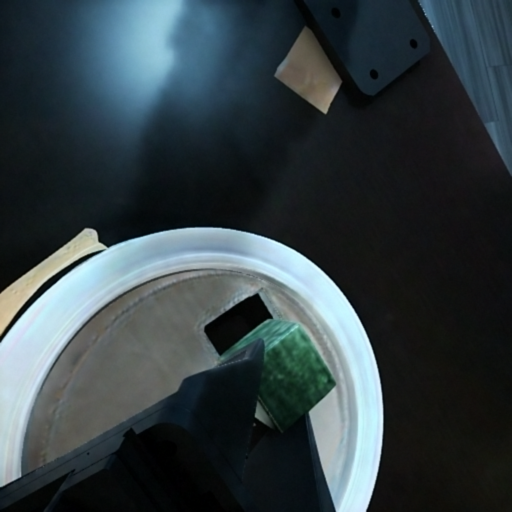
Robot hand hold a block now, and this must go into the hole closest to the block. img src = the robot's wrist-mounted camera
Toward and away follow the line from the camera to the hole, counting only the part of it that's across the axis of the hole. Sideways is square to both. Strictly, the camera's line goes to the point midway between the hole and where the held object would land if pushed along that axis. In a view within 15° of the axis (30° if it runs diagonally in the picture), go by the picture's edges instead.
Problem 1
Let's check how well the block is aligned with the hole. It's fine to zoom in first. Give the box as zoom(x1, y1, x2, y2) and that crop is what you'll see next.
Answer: zoom(60, 222, 350, 512)
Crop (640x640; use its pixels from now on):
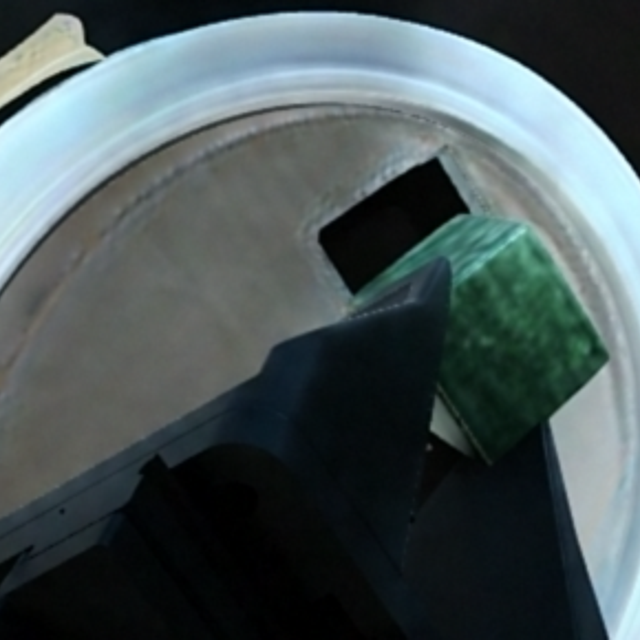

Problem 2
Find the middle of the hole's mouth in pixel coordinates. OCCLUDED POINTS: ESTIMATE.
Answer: x=425, y=258

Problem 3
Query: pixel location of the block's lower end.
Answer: x=442, y=317

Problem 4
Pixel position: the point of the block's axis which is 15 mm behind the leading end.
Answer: x=474, y=330

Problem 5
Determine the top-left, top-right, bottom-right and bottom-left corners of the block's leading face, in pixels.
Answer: x=341, y=302, x=459, y=210, x=535, y=331, x=424, y=428

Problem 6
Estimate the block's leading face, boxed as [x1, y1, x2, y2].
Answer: [341, 210, 535, 428]

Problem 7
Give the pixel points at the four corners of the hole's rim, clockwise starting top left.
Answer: x=312, y=233, x=445, y=139, x=528, y=281, x=405, y=382

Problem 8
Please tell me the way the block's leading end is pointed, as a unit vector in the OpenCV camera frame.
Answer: [-0.38, 0.09, 0.92]

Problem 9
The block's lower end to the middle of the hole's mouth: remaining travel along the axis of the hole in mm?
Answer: 13.0 mm

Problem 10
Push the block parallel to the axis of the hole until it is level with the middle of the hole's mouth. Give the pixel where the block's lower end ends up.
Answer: x=417, y=306

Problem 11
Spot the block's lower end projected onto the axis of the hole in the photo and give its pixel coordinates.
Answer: x=451, y=266

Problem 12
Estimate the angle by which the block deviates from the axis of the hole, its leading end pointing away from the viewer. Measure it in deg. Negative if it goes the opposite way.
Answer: 1

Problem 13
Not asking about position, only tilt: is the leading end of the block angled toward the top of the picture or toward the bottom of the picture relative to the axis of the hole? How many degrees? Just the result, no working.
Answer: down, 1 deg

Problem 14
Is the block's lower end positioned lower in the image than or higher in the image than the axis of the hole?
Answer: lower

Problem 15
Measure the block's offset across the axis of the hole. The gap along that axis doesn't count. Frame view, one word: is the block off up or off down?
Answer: down

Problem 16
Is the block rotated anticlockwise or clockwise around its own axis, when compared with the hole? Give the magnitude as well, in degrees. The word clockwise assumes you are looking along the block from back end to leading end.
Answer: anticlockwise, 1 deg
